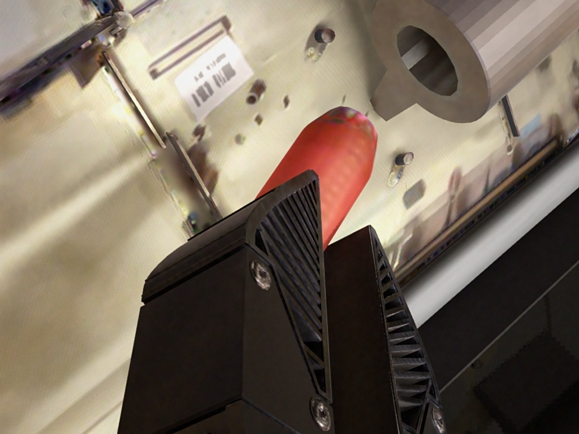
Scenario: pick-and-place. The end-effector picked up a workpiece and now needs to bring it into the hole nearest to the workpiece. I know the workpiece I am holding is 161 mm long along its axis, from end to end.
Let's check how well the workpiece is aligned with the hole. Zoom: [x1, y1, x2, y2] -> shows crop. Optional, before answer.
[260, 0, 520, 260]
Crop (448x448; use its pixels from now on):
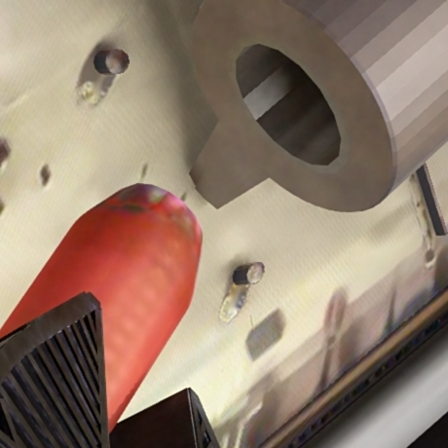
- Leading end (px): (168, 207)
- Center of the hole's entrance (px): (286, 107)
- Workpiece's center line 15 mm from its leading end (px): (121, 277)
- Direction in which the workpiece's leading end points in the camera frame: [0.53, -0.80, 0.27]

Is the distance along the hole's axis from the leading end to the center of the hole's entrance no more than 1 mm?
No
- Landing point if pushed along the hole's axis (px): (294, 98)

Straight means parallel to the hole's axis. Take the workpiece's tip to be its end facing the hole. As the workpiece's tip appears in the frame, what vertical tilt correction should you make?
Tip tilted down

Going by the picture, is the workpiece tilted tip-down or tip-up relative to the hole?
tip-up

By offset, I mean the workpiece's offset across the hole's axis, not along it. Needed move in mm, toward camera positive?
-3.6 mm

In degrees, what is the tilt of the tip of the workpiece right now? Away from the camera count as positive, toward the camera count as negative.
+5°
